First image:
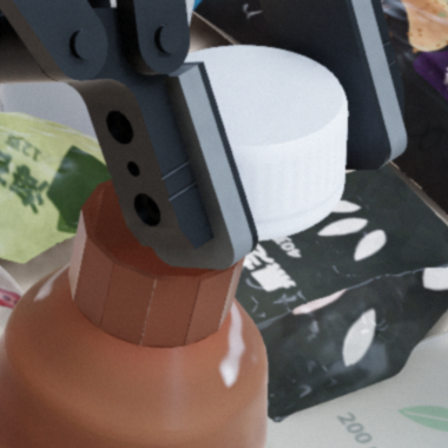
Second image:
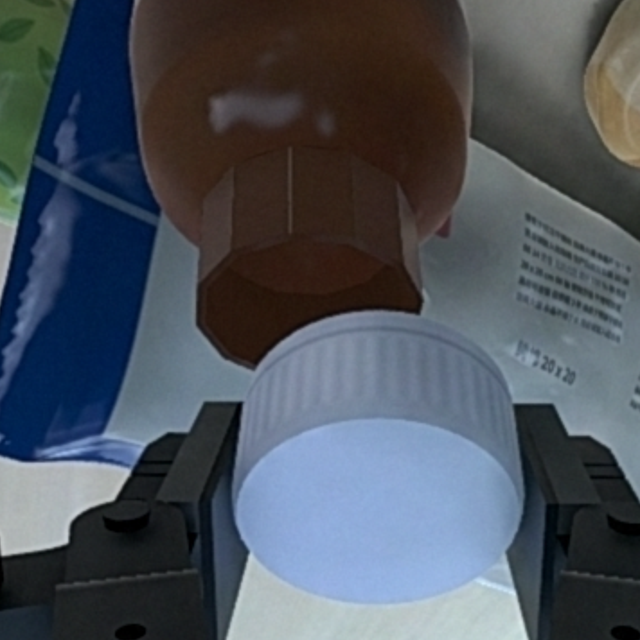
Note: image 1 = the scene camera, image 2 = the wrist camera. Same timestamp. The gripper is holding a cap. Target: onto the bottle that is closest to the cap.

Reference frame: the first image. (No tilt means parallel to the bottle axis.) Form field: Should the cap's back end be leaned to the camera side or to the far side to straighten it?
The back end should be leaned 4° to the camera side.

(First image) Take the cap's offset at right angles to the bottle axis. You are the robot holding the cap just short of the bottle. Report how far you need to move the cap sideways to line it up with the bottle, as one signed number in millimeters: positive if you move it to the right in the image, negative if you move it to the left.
-12.7 mm

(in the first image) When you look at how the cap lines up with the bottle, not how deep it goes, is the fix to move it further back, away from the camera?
No

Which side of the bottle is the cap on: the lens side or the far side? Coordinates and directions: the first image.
the far side

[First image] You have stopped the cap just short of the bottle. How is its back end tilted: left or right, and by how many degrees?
Left, 11°

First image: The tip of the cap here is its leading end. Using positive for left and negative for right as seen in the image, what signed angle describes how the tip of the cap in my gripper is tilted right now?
-11°

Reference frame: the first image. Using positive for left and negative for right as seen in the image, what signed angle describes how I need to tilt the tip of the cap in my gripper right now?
11°
